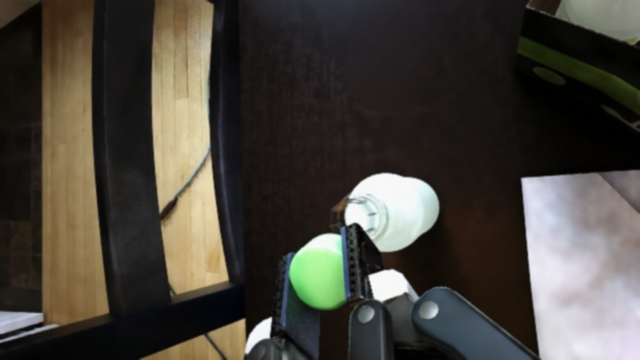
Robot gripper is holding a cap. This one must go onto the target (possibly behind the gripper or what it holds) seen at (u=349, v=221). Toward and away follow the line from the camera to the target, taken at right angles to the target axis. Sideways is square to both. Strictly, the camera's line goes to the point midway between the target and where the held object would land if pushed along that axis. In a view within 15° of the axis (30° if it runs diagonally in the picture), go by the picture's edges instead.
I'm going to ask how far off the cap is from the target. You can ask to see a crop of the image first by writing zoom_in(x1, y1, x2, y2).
zoom_in(250, 180, 430, 360)
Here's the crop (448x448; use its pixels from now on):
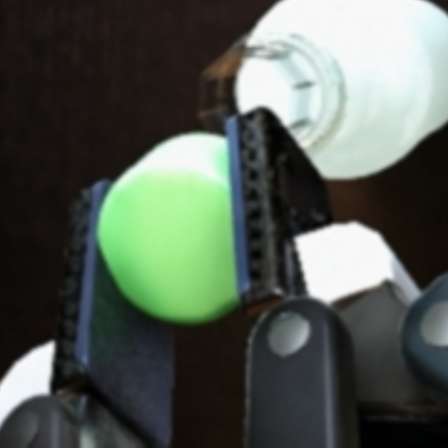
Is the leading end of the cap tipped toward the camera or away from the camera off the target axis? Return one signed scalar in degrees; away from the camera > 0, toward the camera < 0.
+4
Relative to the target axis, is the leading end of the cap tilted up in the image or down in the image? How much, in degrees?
Up, 8°
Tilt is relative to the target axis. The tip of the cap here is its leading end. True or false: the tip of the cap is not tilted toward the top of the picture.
False
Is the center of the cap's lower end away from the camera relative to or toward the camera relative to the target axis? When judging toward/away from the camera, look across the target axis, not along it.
Away
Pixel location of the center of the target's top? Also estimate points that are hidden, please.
x=246, y=102
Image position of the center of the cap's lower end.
x=206, y=208
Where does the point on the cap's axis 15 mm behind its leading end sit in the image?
x=180, y=238
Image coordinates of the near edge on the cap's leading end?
x=276, y=182
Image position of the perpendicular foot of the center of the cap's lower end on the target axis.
x=208, y=111
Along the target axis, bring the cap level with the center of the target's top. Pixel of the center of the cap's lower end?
x=244, y=188
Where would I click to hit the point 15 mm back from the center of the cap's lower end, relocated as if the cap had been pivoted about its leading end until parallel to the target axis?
x=169, y=226
